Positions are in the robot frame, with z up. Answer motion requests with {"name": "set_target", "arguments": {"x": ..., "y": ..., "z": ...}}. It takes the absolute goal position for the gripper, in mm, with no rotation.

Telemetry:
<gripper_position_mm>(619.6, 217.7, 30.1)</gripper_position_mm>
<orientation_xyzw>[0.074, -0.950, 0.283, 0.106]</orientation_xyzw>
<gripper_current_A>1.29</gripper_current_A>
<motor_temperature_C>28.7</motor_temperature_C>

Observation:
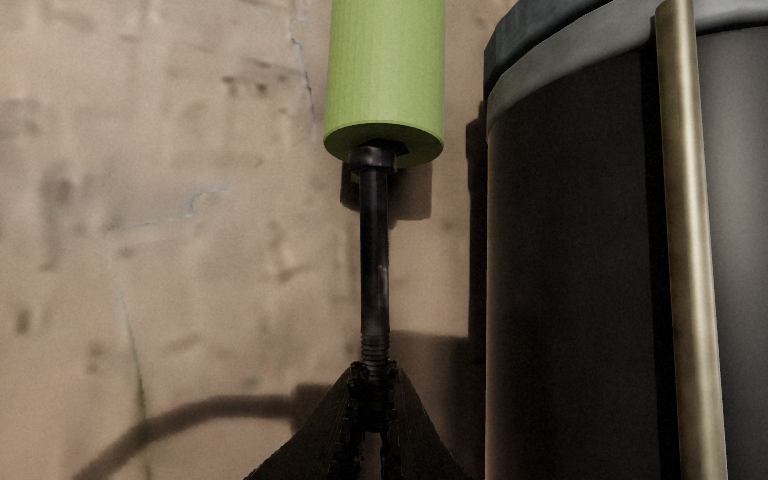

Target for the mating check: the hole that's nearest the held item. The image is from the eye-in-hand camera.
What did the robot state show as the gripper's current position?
(619.6, 217.7, 30.1)
